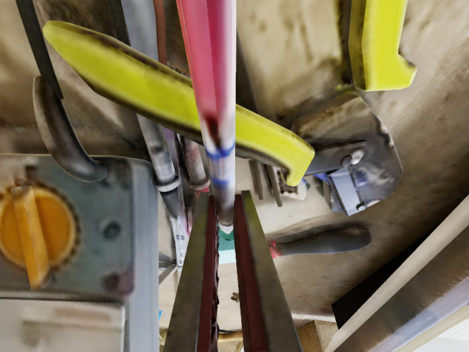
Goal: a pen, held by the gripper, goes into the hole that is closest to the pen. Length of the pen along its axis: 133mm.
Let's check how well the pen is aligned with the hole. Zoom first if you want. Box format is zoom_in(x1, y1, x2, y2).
zoom_in(170, 180, 270, 280)
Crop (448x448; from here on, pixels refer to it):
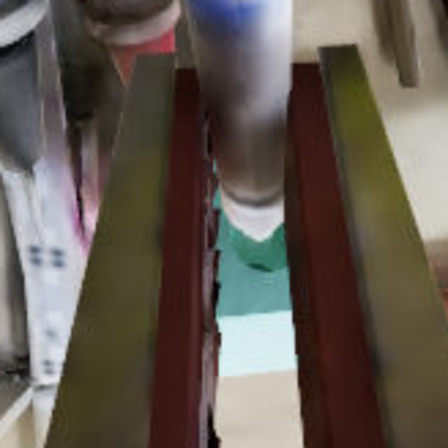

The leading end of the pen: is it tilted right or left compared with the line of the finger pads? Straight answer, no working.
Right

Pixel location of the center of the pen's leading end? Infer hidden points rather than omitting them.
(259, 233)

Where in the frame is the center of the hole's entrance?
(267, 234)

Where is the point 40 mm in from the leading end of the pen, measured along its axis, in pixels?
(245, 66)

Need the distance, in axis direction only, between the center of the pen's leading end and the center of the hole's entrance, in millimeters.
6 mm

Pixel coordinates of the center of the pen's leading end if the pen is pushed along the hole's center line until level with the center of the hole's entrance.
(256, 247)

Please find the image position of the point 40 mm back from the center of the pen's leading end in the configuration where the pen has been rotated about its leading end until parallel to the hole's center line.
(292, 80)
